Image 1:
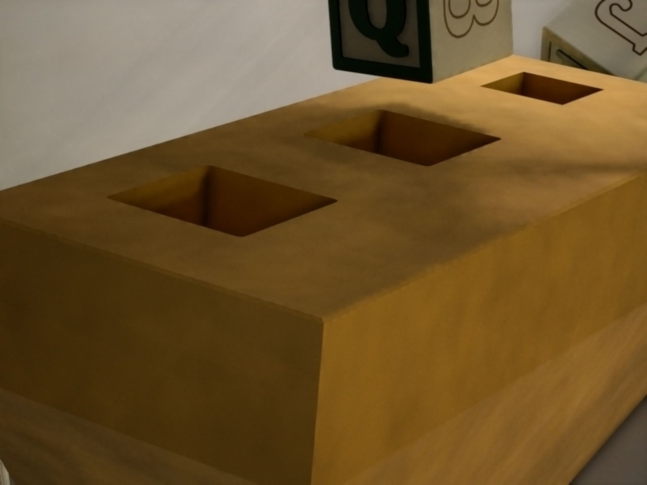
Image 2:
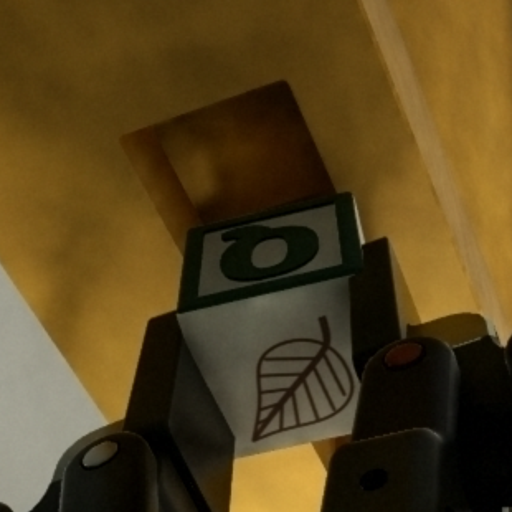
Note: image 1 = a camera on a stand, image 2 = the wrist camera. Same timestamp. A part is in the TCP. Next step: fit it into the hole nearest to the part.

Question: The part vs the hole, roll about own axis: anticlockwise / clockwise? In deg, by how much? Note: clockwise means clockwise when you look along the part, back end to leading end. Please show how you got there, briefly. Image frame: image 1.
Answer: Across its leading end, its midline runs from (373, 56) to (474, 70)
Matched to the hole, that would run from (367, 58) to (480, 68)
So it's rolled about 8° clockwise
So: 8 degrees clockwise

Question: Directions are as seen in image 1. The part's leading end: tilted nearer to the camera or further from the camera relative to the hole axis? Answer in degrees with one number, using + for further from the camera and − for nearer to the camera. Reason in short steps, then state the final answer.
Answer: If it were straight, the part would be seen about 77° from end-on
It's seen about 76° from end-on
Its back end leans 77 - 76 = 1° nearer to the camera, so its leading end points further from the camera
So: 1

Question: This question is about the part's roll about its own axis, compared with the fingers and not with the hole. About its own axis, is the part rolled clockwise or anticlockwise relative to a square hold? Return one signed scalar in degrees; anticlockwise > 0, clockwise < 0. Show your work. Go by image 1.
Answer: Across its leading end, its midline runs from (373, 56) to (474, 70)
Square in the fingers, that would run from (368, 58) to (479, 68)
So it's rolled about 8° clockwise
So: -8

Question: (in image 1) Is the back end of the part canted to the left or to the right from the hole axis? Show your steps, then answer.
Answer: Leading end at (423, 63)
10 mm back along its center line: (420, 20)
If it were straight, that would be at (427, 20)
The difference has a component of 6.3 px to the left
At about 4.38 px/mm, that's 6.3 / 4.38 = 1.4 mm
Its back end leans asin(1.4 / 10) = 8° that way, so its leading end points to the right
So: Left

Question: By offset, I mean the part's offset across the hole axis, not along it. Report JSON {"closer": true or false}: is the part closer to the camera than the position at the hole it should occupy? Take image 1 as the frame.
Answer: {"closer": false}

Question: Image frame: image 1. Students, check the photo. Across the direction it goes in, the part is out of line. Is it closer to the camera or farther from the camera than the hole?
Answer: Farther
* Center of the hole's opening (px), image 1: (402, 136)
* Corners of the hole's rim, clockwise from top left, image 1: (300, 134), (379, 108), (503, 138), (428, 167)
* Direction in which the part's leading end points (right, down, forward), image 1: [0.07, 0.94, 0.32]
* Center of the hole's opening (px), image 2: (237, 184)
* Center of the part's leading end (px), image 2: (288, 280)
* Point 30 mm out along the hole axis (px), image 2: (220, 278)
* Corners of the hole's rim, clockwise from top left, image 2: (115, 137), (285, 78), (353, 229), (194, 278)
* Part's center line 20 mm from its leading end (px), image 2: (291, 338)
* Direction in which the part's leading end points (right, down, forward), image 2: [-0.05, -0.50, 0.86]
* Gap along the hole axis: 13.6 mm
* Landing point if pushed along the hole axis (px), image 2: (293, 239)
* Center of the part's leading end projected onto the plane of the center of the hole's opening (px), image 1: (417, 120)
